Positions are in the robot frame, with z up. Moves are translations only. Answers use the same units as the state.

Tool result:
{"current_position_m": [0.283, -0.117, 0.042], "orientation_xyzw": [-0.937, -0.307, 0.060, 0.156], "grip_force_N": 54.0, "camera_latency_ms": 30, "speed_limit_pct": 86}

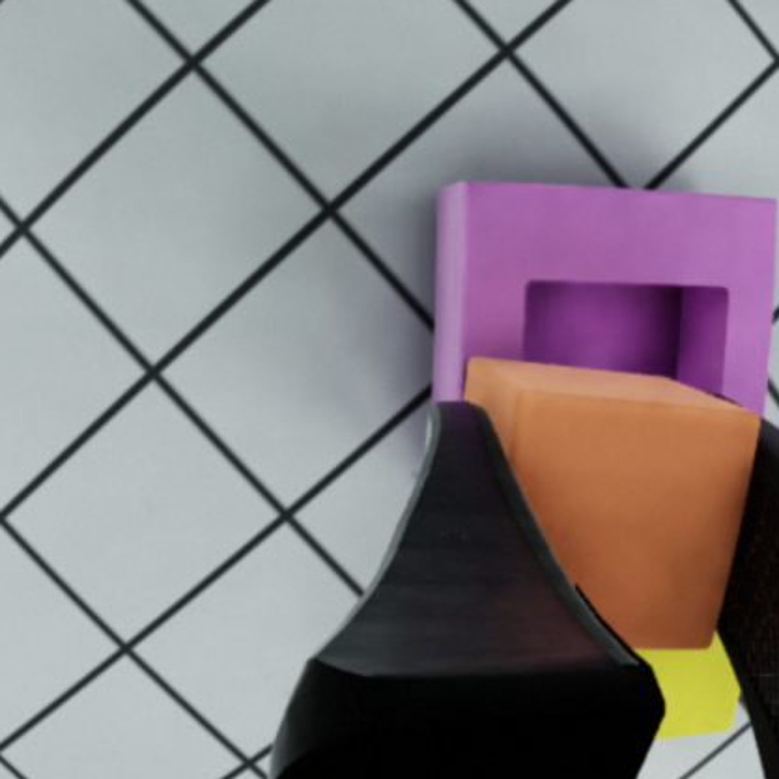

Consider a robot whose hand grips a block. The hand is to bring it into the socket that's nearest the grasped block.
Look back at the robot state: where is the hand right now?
[0.283, -0.117, 0.042]
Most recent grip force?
54.0 N
